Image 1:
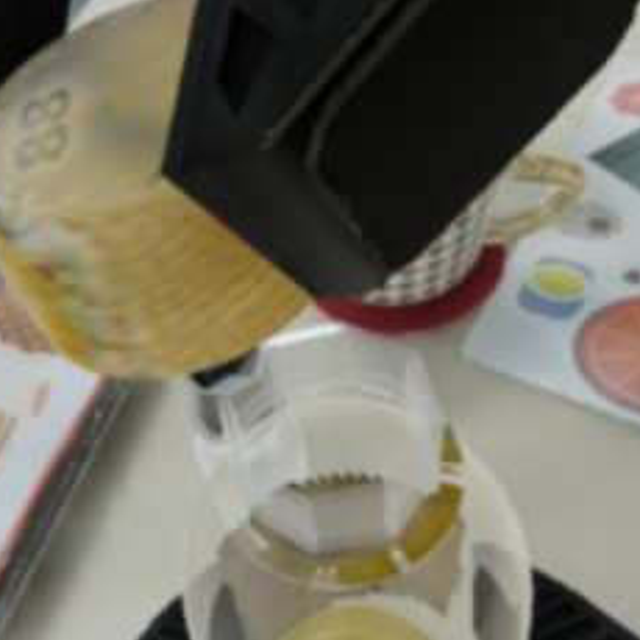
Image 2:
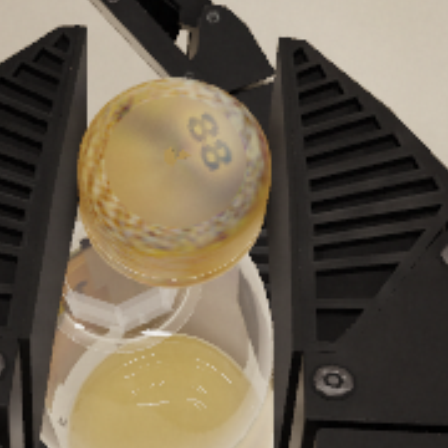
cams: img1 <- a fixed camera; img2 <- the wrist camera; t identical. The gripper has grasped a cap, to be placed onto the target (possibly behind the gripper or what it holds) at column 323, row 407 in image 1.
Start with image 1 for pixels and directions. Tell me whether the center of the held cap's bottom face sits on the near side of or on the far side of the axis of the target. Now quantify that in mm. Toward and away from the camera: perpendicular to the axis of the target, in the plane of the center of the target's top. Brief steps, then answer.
Image 1: leading end at (181, 250), target at (323, 407)
Image 2: leading end at (172, 199), target at (115, 246)
Let g be the gap along the axis, d the offset away from image 1's camera, and s the offset to the right in image 1
s ≈ -10.6 mm
In image 1 it looks 16.4 mm out along the axis: 0.53 g + 0.84 d + 0.1 s = 16.4
In image 2 it looks 4.5 mm out along the axis: 0.35 g - 0.93 d - 0.14 s = 4.5
Solving: g = 23.9 mm, d = 5.7 mm
So: far side, 5.7 mm
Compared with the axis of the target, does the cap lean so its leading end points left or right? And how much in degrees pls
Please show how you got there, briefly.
Leading end at (181, 250)
10 mm back along its center line: (145, 164)
If it were straight, that would be at (154, 165)
The difference has a component of 9.0 px left
At about 11.96 px/mm, that's 9.0 / 11.96 = 0.8 mm
Its tail end leans asin(0.8 / 10) = 5° that way, so its leading end points right
So: right, 5°
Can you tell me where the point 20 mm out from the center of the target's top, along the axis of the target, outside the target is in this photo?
(309, 291)
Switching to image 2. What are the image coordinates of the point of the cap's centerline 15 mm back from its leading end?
(175, 164)
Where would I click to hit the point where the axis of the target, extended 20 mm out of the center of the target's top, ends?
(102, 206)
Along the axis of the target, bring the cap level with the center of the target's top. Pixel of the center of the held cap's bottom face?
(180, 247)
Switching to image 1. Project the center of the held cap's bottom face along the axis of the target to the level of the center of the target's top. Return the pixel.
(225, 387)
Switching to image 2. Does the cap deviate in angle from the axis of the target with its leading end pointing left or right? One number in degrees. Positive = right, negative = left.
-5
